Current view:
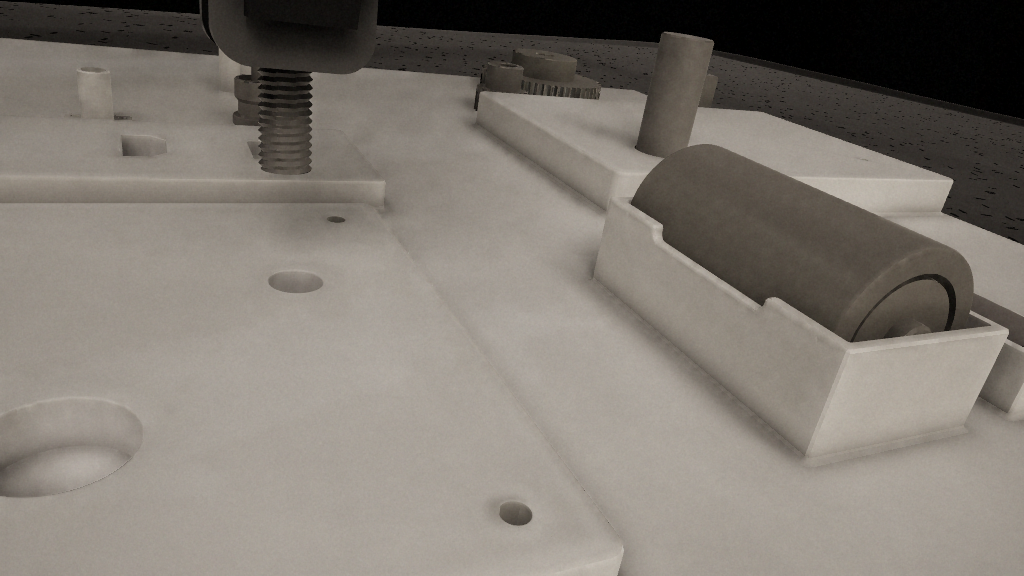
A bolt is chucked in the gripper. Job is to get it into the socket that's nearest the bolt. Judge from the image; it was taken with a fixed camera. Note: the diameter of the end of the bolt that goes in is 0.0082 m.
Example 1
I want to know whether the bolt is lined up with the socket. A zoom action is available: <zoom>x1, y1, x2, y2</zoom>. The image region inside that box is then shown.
<zoom>70, 10, 460, 400</zoom>
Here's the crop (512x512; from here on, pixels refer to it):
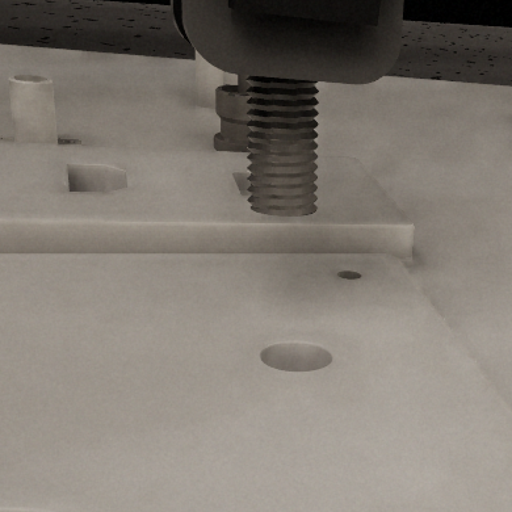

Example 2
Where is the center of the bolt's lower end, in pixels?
(282, 208)

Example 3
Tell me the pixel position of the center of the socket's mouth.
(296, 355)

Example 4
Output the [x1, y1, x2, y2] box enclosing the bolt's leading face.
[247, 201, 317, 216]

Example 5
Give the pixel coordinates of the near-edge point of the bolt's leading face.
(282, 216)

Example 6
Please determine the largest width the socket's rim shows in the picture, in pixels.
71 px

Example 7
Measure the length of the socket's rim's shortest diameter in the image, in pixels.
29 px

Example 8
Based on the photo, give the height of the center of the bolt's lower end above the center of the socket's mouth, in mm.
18.9 mm

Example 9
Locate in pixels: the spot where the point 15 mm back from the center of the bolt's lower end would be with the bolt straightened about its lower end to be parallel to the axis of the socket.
(285, 85)

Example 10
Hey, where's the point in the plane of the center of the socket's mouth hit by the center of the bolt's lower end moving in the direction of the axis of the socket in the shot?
(280, 346)

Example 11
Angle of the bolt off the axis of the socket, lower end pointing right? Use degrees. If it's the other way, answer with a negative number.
1

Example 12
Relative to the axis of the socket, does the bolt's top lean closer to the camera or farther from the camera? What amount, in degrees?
Farther, 5°

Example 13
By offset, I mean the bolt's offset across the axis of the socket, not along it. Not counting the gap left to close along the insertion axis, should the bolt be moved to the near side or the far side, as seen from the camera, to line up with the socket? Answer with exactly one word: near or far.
near

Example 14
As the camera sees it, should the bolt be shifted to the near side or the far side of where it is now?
the near side
